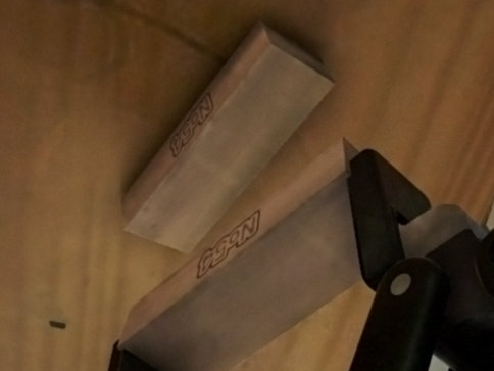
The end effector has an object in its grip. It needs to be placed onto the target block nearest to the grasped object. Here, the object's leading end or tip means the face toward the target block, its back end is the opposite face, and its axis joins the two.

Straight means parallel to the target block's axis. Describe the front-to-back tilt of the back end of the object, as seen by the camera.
Leaning toward the camera
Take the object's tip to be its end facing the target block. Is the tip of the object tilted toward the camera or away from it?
away
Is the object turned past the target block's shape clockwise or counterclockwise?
clockwise
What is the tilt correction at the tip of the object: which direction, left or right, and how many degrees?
Left, 14°
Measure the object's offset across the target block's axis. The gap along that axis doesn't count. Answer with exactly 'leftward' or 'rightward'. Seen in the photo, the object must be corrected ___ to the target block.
leftward
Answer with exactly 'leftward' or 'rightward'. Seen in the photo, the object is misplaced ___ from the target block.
rightward
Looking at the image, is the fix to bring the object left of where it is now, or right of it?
The fix is to bring it left.
